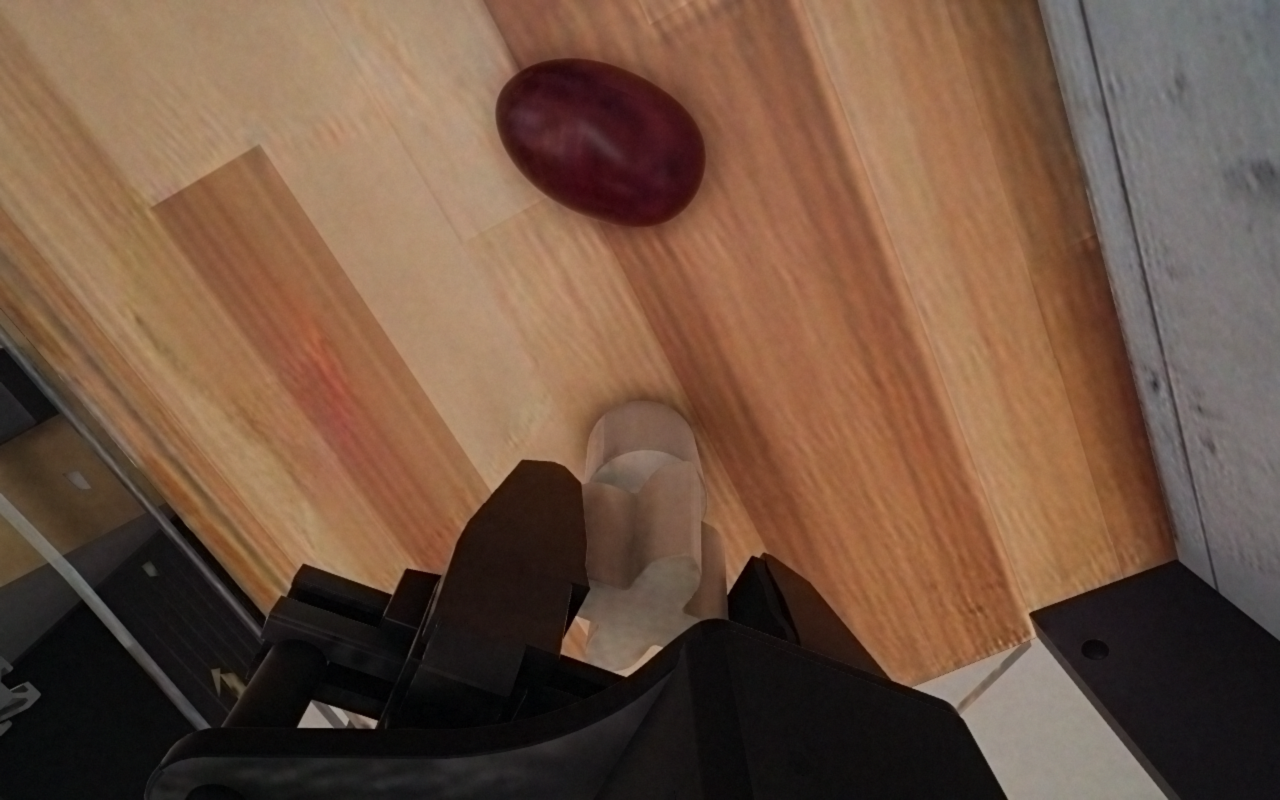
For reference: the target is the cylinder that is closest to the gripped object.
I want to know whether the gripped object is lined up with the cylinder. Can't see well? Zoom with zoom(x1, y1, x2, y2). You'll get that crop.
zoom(420, 330, 770, 680)
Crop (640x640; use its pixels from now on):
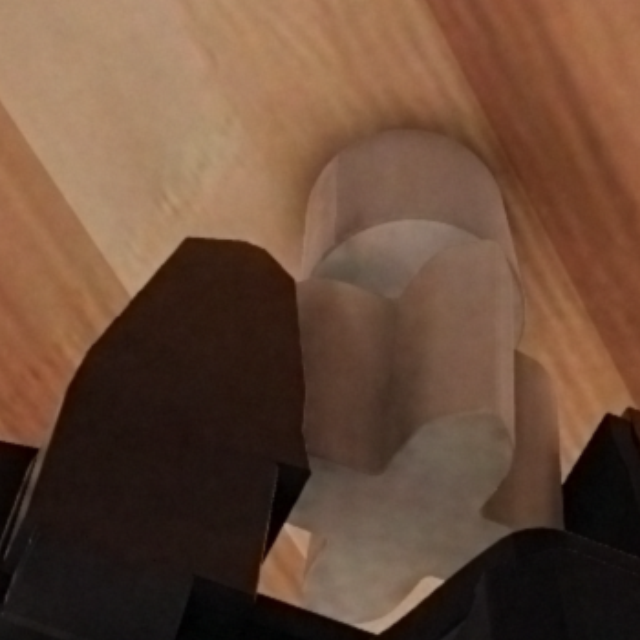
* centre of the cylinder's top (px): (412, 320)
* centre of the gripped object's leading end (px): (417, 347)
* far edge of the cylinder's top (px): (420, 417)
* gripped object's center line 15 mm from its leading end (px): (409, 451)
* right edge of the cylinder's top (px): (527, 311)
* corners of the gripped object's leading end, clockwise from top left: (266, 287), (498, 233), (561, 404), (345, 447)
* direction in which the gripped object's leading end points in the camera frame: [0.06, -0.53, 0.84]
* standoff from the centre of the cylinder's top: 23 mm
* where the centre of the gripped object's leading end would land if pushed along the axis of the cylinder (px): (409, 249)
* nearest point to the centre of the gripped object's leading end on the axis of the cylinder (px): (420, 425)

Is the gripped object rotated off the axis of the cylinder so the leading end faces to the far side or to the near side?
near side

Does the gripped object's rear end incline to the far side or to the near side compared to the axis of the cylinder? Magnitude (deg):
10.5° to the far side

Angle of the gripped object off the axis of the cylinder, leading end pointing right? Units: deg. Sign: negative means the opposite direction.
5.9

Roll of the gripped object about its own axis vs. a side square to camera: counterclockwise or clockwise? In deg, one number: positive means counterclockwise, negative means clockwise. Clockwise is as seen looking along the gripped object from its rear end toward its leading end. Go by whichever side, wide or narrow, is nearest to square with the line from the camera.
21.8

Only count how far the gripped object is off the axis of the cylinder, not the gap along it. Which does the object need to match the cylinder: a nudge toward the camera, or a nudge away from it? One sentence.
It needs a nudge away from the camera.

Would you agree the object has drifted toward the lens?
Yes
